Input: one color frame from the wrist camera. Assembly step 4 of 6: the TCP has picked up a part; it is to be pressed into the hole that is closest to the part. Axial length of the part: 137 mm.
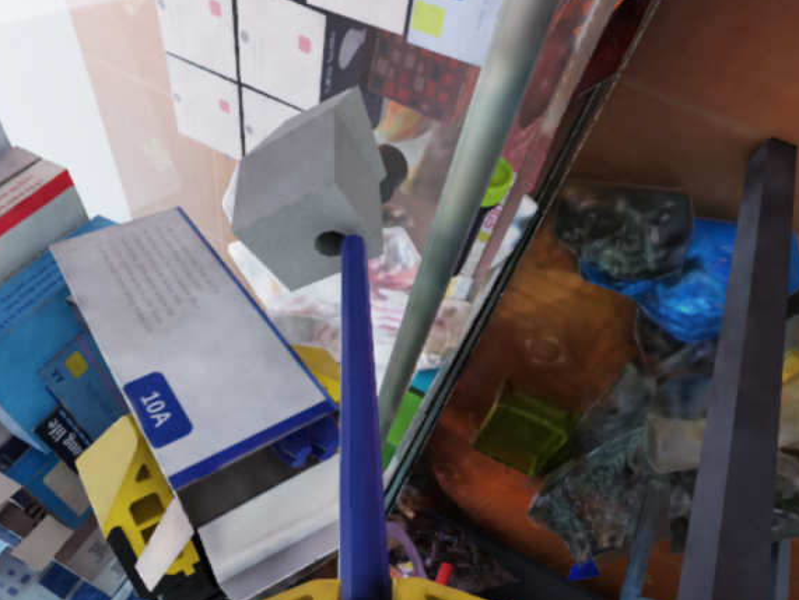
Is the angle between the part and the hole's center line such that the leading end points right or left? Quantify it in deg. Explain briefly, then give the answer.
Leading end at [353, 245]
50 mm back along its center line: [357, 366]
If it were straight, that would be at [358, 383]
The difference has a component of 1.0 px left
At about 3.83 px/mm, that's 1.0 / 3.83 = 0.3 mm
Its back end leans asin(0.3 / 50) = 0° that way
Final answer: 0°
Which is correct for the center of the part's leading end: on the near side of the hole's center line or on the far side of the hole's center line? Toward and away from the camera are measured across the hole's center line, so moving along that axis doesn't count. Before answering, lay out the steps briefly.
Leading end at [353, 245], hole at [331, 244]
Gap along the axis ≈ 4.4 mm
Pushed straight in, it lands at [353, 235]
Its miss has a component of 8.6 px to the near side
Scale that way ≈ 2.36 px/mm
Offset = 8.6 / 2.36 = 3.6 mm
Final answer: near side
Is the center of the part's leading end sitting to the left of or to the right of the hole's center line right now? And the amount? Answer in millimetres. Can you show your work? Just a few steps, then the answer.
Leading end at [353, 245], hole at [331, 244]
Gap along the axis ≈ 4.4 mm
Pushed straight in, it lands at [353, 235]
Its miss has a component of 21.9 px right
Scale that way ≈ 3.12 px/mm
Offset = 21.9 / 3.12 = 7.0 mm
Final answer: 7.0 mm right
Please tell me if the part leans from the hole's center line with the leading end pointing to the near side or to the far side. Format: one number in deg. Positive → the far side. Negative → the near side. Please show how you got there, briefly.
If it were straight, the part would be seen about 45° from end-on
It's seen about 36° from end-on
Its back end leans 45 - 36 = 9° to the near side, so its leading end points to the far side
Final answer: 9
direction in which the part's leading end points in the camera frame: [-0.01, -0.80, 0.60]
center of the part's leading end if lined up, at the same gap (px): [331, 254]
